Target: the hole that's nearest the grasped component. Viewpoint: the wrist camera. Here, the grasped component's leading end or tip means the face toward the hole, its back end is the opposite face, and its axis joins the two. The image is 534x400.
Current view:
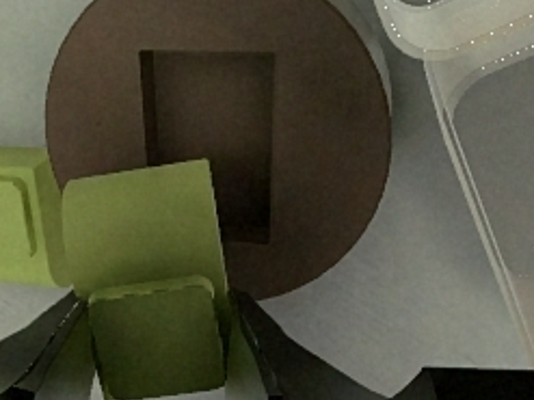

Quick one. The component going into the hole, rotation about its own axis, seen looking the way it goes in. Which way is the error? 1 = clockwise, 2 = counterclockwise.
2
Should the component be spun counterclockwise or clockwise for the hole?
Clockwise
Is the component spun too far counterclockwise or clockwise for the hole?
Counterclockwise
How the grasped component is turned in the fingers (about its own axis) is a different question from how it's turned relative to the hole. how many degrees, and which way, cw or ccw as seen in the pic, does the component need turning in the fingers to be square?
12° cw
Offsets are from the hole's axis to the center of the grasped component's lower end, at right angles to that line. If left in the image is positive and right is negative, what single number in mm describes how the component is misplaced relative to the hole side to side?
+6.2 mm
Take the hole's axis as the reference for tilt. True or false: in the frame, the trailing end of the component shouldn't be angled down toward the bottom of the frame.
False
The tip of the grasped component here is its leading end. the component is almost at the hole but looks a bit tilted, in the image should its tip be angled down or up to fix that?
its tip should be angled up.
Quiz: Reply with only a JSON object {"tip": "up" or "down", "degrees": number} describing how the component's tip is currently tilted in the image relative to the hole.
{"tip": "down", "degrees": 3}
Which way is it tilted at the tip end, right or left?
left
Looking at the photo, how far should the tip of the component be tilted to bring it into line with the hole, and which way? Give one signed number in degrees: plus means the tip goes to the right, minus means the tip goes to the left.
14°
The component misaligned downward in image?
Yes
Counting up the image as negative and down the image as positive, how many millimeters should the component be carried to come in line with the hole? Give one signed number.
-20.4 mm
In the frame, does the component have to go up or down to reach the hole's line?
It has to go up in the frame.
